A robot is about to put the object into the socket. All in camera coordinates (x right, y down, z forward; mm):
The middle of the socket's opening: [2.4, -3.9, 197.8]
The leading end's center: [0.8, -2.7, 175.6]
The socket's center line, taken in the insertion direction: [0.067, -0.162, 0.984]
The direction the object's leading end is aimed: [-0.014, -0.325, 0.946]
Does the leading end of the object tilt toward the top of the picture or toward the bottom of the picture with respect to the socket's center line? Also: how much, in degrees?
9.6° up
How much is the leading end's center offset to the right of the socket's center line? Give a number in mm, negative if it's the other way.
0.0
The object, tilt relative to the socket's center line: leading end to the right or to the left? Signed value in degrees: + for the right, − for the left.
-4.6
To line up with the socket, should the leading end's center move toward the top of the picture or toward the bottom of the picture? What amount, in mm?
2.4 mm down
